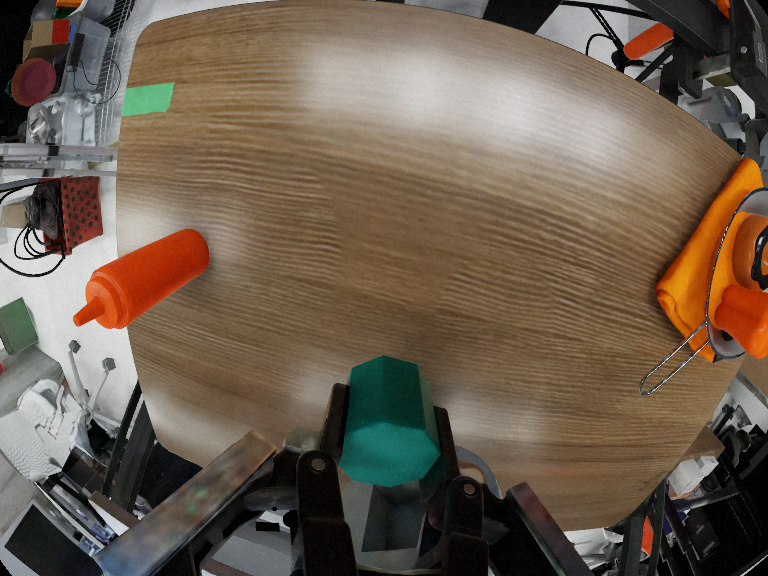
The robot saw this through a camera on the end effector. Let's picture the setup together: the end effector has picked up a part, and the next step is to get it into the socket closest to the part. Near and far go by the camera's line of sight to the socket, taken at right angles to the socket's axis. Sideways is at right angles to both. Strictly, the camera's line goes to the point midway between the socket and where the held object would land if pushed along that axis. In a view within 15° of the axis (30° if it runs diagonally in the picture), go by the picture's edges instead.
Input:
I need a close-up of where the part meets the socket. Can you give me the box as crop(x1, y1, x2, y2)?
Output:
crop(280, 286, 570, 576)
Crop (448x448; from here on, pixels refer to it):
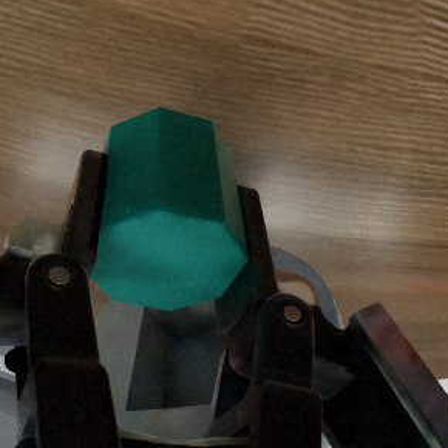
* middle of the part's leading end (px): [193, 248]
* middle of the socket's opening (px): [193, 347]
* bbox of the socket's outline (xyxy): [124, 282, 256, 411]
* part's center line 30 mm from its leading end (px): [144, 181]
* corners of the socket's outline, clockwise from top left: [144, 305], [254, 282], [256, 397], [124, 411]
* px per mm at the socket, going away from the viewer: 2.4
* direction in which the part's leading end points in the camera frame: [0.45, 0.83, 0.33]
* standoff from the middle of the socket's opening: 31 mm
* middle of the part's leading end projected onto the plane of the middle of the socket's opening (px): [231, 305]
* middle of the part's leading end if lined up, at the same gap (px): [149, 293]
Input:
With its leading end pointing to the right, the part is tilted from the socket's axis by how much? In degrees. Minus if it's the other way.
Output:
3.3
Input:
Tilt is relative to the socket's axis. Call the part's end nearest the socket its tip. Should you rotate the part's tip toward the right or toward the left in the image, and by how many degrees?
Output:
Toward the left, 3.3°
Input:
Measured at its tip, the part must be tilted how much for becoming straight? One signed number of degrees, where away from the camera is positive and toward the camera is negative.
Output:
-3.4°
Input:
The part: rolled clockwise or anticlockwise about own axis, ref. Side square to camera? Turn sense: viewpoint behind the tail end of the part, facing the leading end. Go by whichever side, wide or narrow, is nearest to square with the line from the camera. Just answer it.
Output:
clockwise
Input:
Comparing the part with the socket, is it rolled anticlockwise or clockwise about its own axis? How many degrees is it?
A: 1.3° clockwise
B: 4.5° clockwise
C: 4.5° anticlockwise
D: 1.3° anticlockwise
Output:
C
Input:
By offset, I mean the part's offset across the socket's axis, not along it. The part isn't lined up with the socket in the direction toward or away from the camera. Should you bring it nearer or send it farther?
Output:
Nearer
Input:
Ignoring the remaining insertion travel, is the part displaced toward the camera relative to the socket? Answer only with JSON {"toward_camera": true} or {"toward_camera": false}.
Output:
{"toward_camera": false}
